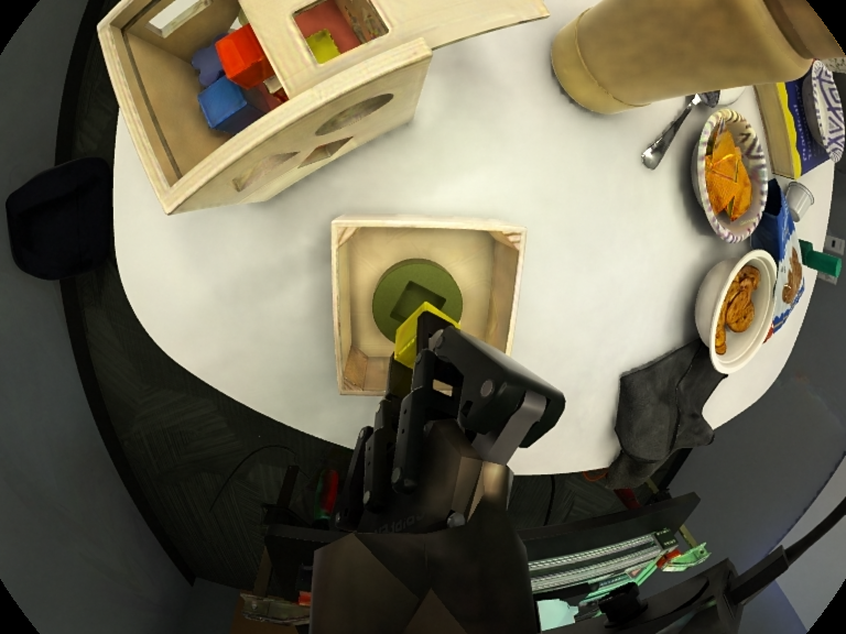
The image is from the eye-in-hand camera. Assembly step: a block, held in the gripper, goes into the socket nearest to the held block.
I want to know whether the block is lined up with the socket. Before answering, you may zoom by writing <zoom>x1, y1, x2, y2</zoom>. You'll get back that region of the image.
<zoom>330, 230, 500, 400</zoom>
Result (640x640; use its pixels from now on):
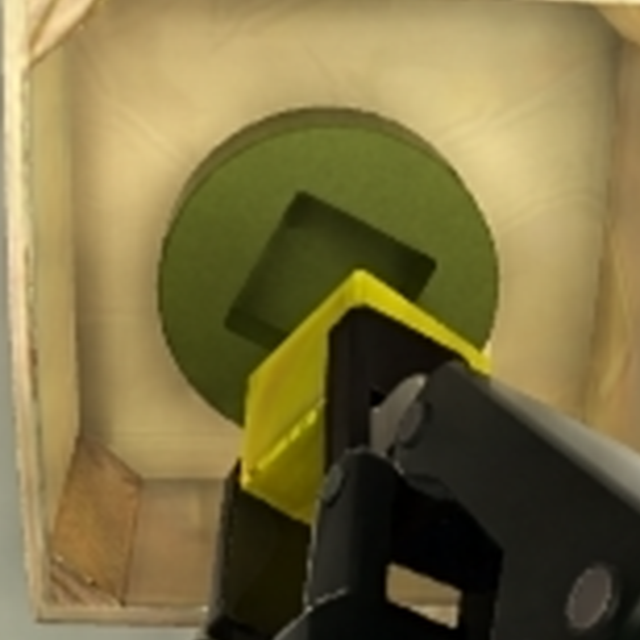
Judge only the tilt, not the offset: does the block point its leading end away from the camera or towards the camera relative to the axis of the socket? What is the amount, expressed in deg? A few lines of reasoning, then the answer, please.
If it were straight, the block would be seen about 23° from end-on
It's seen about 37° from end-on
Its rear end leans 37 - 23 = 14° away from the camera, so its leading end points towards the camera
Answer: towards, 14°
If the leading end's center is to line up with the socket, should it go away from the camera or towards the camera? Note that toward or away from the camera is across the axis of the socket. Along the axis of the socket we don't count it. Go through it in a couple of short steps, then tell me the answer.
Leading end at (369, 368), socket at (329, 294)
Gap along the axis ≈ 55.2 mm
Pushed straight in, it lands at (343, 267)
Its miss has a component of 22.4 px towards the camera
Scale that way ≈ 4.47 px/mm
Offset = 22.4 / 4.47 = 5.0 mm
Answer: away
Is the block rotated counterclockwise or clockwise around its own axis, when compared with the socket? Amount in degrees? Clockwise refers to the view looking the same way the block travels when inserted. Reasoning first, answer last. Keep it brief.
Across its leading end, its midline runs from (300, 322) to (433, 412)
Matched to the socket, that would run from (291, 333) to (442, 403)
So it's rolled about 10° clockwise
Answer: clockwise, 10°
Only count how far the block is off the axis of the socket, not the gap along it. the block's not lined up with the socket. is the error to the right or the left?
to the right
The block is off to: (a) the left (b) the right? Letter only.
b
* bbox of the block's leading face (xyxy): [245, 263, 493, 462]
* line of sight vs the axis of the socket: 20°
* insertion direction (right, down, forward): [-0.08, -0.36, 0.93]
